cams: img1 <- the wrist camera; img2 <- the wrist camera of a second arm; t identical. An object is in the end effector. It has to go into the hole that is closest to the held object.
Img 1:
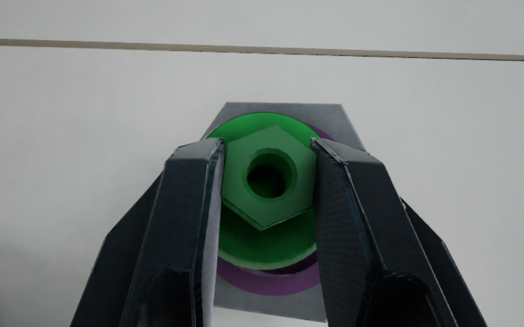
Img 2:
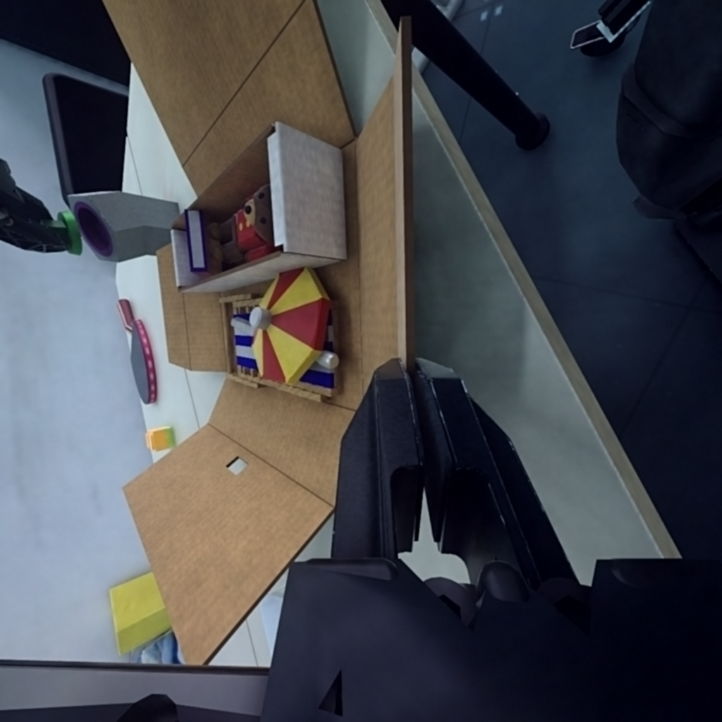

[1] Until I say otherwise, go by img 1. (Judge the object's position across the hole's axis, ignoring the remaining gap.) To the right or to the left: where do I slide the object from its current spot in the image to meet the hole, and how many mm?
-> To the left, 1.3 mm
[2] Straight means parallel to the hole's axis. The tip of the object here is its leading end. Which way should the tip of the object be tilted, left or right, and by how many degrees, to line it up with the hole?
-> Right, 17 degrees
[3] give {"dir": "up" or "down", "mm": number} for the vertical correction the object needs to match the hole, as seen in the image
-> {"dir": "down", "mm": 2.1}
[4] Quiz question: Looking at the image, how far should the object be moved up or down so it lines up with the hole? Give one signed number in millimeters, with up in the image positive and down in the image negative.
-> -2.1 mm
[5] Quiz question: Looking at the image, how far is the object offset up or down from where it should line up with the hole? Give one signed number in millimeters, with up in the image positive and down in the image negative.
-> +2.1 mm
